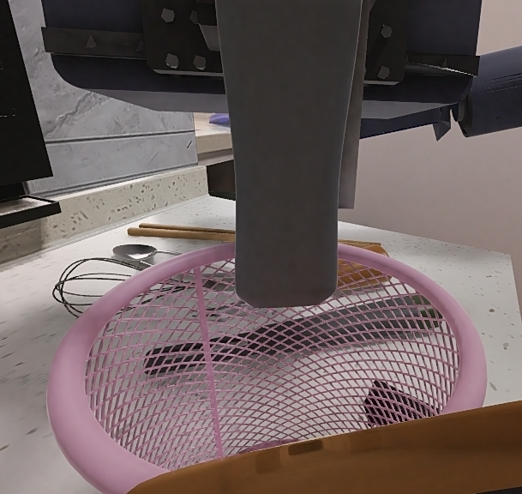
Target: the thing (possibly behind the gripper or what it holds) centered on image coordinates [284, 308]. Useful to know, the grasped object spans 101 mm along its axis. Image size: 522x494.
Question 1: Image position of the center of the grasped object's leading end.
(286, 299)

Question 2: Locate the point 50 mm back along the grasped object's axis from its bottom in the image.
(289, 47)

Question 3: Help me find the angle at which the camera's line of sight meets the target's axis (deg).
57°

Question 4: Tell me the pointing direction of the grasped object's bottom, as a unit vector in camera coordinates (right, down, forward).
[-0.06, 0.93, 0.35]

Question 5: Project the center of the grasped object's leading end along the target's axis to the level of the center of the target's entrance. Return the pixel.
(286, 307)

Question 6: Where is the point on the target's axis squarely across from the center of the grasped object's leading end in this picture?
(284, 300)

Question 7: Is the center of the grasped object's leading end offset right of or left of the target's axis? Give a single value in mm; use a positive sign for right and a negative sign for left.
0.4

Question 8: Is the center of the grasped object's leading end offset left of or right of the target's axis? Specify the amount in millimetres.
Right, 0.4 mm

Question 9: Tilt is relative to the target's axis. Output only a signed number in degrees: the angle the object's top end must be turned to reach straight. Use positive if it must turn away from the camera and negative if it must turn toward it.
-3
